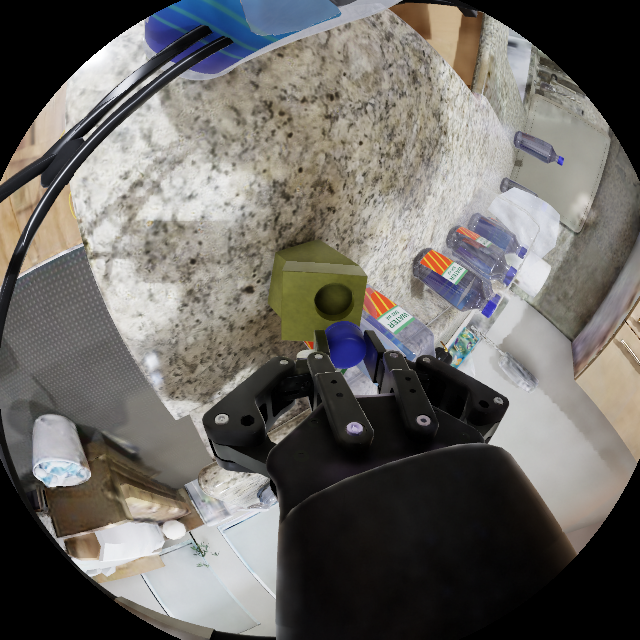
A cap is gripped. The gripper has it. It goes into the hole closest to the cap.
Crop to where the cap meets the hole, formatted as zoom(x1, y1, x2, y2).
zoom(270, 250, 410, 390)
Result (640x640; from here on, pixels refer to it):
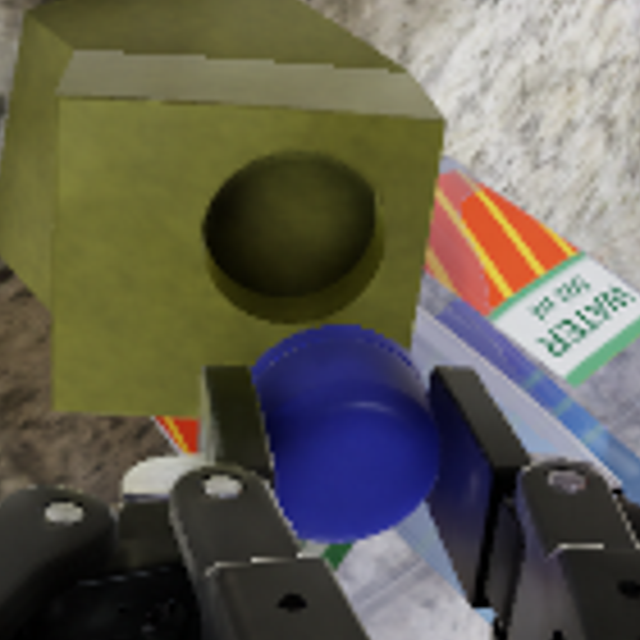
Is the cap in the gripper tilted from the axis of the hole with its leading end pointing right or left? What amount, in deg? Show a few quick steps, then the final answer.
Leading end at (330, 405)
10 mm back along its center line: (339, 443)
If it were straight, that would be at (337, 439)
The difference has a component of 0.5 px right
At about 6.52 px/mm, that's 0.5 / 6.52 = 0.1 mm
Its back end leans asin(0.1 / 10) = 1° that way, so its leading end points left
Answer: left, 1 degree
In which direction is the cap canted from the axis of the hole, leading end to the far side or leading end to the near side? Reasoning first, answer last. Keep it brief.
If it were straight, the cap would be seen about 32° from end-on
It's seen about 37° from end-on
Its back end leans 37 - 32 = 5° to the far side, so its leading end points to the near side
Answer: near side
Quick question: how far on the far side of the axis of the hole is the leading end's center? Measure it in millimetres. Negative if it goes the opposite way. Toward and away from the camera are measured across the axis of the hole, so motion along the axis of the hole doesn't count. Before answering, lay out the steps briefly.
Leading end at (330, 405), hole at (294, 240)
Gap along the axis ≈ 26.1 mm
Pushed straight in, it lands at (314, 330)
Its miss has a component of 92.6 px to the far side
Scale that way ≈ 5.06 px/mm
Offset = 92.6 / 5.06 = 18.3 mm
Answer: 18.3
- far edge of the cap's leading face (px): (346, 477)
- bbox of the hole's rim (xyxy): [201, 151, 385, 323]
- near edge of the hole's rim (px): (274, 153)
